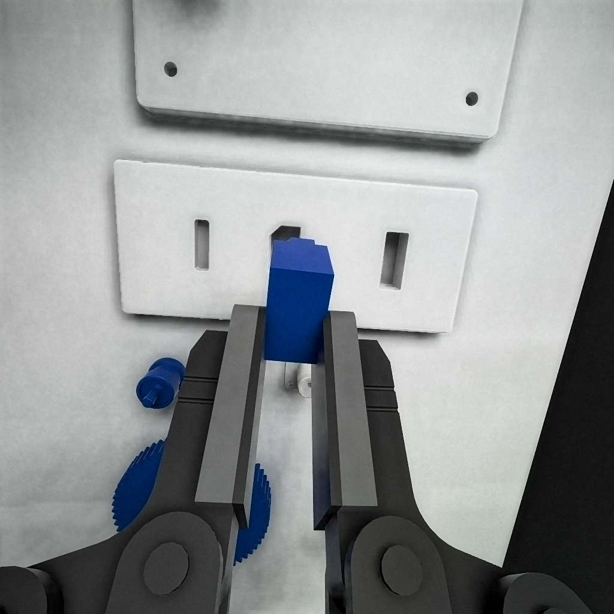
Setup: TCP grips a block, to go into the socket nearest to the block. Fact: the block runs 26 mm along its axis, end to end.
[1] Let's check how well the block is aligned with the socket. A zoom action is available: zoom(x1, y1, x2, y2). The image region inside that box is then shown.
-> zoom(230, 180, 380, 330)
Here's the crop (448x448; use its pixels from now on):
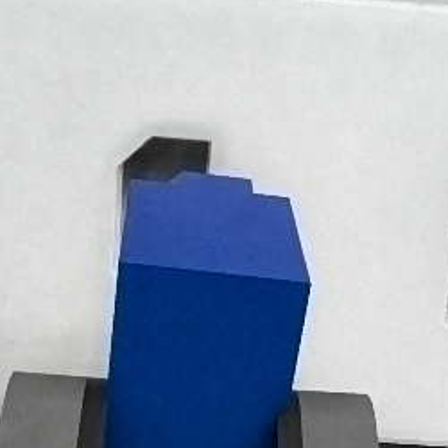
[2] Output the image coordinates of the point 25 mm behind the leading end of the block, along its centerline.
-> [195, 409]
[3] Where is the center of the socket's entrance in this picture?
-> [160, 223]
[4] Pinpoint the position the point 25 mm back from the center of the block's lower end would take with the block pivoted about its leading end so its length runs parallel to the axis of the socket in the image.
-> [193, 328]
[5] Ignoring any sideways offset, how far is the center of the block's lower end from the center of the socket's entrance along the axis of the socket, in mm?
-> Unclear from nearly end-on: roughly 23 to 36 mm. A look from the side would help.
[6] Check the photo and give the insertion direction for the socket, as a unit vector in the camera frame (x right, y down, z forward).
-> [-0.03, -0.27, 0.96]
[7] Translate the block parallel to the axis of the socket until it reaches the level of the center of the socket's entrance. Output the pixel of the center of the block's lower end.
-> [193, 223]
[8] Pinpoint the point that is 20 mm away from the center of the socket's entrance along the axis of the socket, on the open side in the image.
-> [154, 250]
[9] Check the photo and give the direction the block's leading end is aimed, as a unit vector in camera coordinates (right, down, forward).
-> [-0.03, -0.48, 0.88]
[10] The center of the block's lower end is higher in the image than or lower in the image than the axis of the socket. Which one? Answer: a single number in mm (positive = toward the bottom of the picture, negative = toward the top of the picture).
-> 0.1
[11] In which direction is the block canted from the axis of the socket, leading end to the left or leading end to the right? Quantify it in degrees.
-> 0°
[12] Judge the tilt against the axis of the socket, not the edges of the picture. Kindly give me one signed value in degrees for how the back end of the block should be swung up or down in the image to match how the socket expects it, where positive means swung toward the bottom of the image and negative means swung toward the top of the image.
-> -13°
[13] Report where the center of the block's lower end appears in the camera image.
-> [193, 264]
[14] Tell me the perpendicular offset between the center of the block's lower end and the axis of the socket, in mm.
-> 3.7 mm
